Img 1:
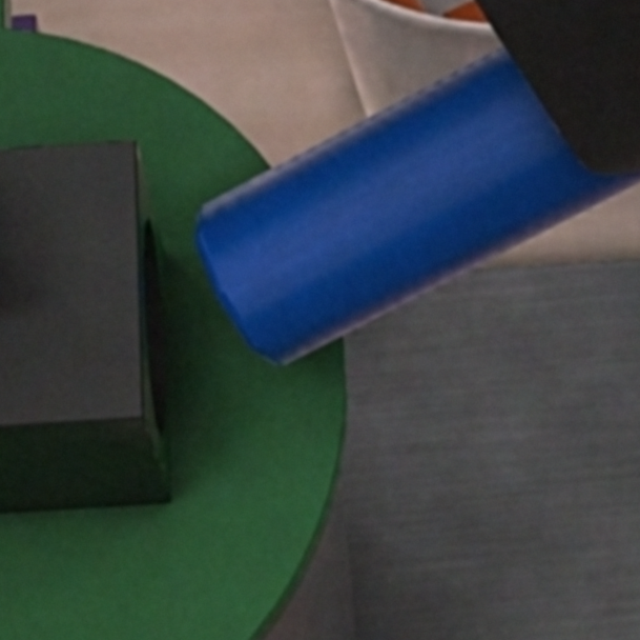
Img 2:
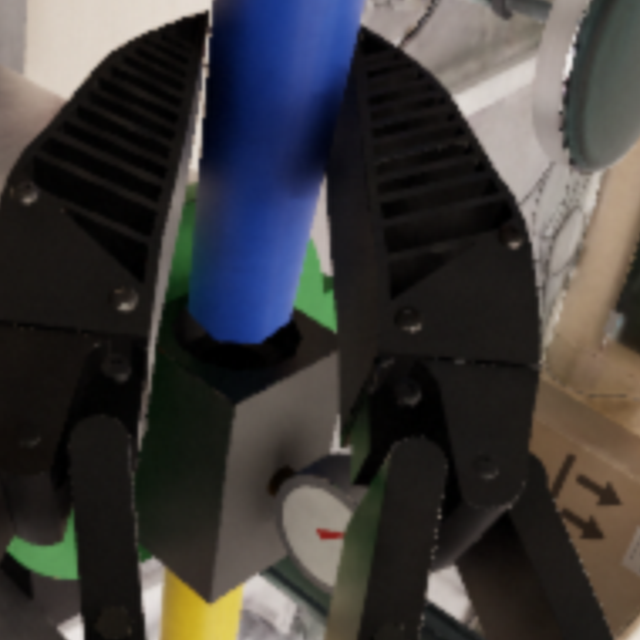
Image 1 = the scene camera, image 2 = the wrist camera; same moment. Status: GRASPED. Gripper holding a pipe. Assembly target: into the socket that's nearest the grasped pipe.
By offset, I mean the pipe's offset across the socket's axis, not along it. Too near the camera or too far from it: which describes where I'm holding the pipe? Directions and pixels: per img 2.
Too near the camera.
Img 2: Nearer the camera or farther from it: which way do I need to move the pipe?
Farther from it.
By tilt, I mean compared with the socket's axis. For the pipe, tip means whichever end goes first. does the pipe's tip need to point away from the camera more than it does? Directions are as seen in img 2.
no
